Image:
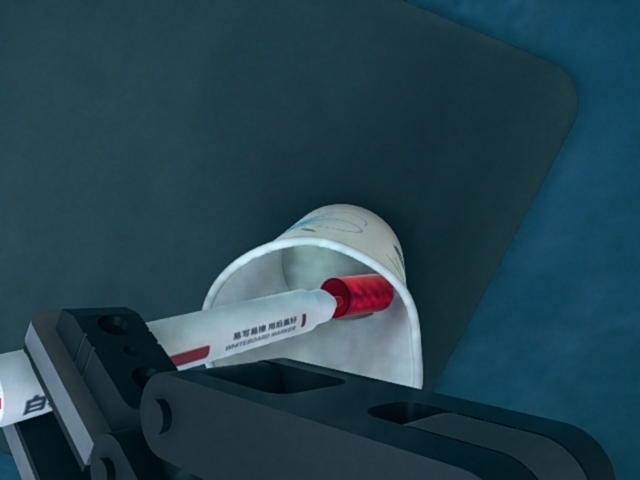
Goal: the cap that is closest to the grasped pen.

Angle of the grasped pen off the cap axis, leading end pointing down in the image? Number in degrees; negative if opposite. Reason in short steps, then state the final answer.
Leading end at [339, 300]
50 mm back along its center line: [253, 323]
If it were straight, that would be at [243, 313]
The difference has a component of 10.8 px down in the image
At about 3.26 px/mm, that's 10.8 / 3.26 = 3.3 mm
Its tail end leans asin(3.3 / 50) = 4° that way, so its leading end points up in the image
Answer: -4
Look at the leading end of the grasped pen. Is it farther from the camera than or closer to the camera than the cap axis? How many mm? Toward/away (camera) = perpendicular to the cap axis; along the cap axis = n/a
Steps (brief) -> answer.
Leading end at [339, 300], cap at [334, 298]
Gap along the axis ≈ 4.3 mm
Pushed straight in, it lands at [346, 299]
Its miss has a component of 12.4 px closer to the camera
Scale that way ≈ 2.08 px/mm
Offset = 12.4 / 2.08 = 6.0 mm
Answer: 6.0 mm closer
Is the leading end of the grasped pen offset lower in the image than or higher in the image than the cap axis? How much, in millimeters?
1.3 mm lower
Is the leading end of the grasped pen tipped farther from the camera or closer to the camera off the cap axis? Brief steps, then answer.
Leading end at [339, 300]
50 mm back along its center line: [253, 323]
If it were straight, that would be at [243, 313]
The difference has a component of 8.9 px closer to the camera
At about 2.28 px/mm, that's 8.9 / 2.28 = 3.9 mm
Its tail end leans asin(3.9 / 50) = 4° that way, so its leading end points farther from the camera
Answer: Farther
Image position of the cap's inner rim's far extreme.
[320, 299]
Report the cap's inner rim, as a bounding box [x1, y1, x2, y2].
[320, 280, 348, 315]
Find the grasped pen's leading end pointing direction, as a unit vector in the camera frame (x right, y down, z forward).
[0.55, -0.05, 0.83]
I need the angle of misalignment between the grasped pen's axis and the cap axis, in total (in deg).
6
